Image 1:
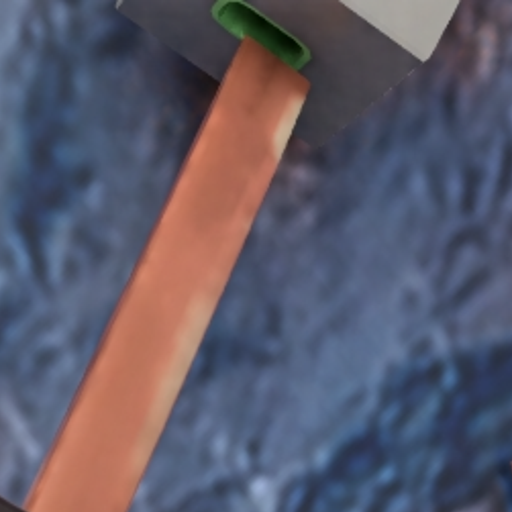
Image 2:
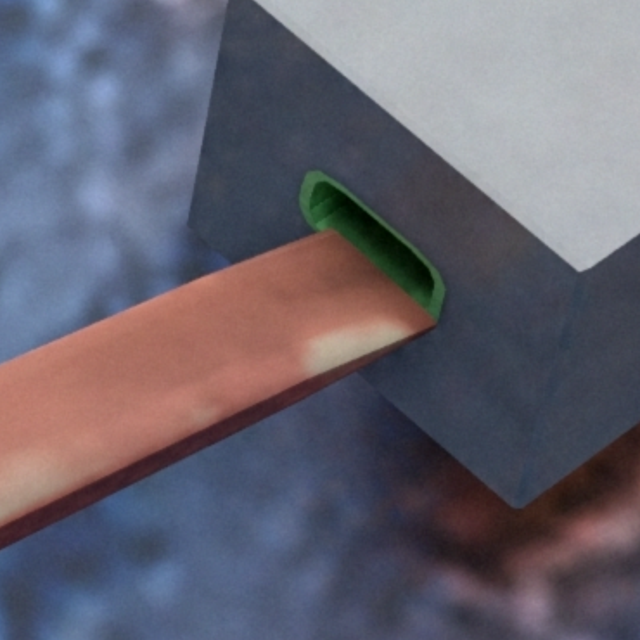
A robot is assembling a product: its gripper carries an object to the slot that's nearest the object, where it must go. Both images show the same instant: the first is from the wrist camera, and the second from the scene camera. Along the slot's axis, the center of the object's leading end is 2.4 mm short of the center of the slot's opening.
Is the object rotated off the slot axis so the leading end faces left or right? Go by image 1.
left

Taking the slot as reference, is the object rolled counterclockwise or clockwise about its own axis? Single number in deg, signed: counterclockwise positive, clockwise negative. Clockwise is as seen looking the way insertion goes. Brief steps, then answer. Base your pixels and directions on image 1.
Across its leading end, its midline runs from (244, 35) to (310, 85)
Matched to the slot, that would run from (243, 36) to (310, 84)
So it's rolled about 2° clockwise
Answer: -2

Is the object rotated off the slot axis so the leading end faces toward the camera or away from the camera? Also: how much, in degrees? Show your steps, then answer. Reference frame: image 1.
If it were straight, the object would be seen about 57° from end-on
It's seen about 43° from end-on
Its tail end leans 57 - 43 = 14° toward the camera, so its leading end points away from the camera
Answer: away, 14 degrees

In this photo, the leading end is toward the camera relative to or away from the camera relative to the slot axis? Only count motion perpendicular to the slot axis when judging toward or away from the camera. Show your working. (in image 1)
Image 1: leading end at (277, 60), slot at (260, 33)
Image 2: leading end at (383, 277), slot at (370, 246)
Let g be the gap along the axis, d the offset away from image 1's camera, and s the offset to the right in image 1
s ≈ 3.4 mm
In image 1 it looks 1.6 mm out along the axis: 0.84 g + 0.55 d = 1.6
In image 2 it looks 2.2 mm across the axis (down is positive): 0.62 d + 0.78 s = 2.2
Solving: g = 2.4 mm, d = -0.7 mm
Answer: toward
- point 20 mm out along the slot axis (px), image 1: (184, 177)
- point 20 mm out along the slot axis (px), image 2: (160, 387)
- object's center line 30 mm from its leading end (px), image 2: (78, 417)
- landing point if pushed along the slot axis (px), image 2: (407, 261)
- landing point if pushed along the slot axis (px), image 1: (286, 43)
